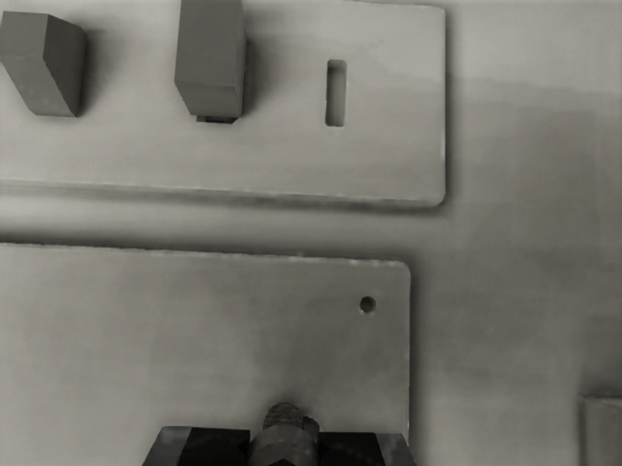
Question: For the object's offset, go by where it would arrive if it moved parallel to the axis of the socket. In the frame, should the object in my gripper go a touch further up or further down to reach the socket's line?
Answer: down
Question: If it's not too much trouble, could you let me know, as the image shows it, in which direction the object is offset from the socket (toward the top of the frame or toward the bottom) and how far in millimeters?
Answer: Toward the top of the frame, 3.9 mm
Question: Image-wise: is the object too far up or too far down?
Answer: Too far up
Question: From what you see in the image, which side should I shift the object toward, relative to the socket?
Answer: The right
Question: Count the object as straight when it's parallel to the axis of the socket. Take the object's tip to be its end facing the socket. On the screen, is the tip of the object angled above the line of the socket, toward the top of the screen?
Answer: Yes
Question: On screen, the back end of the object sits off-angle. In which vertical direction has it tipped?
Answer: Down
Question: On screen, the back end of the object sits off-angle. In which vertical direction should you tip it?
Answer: Up
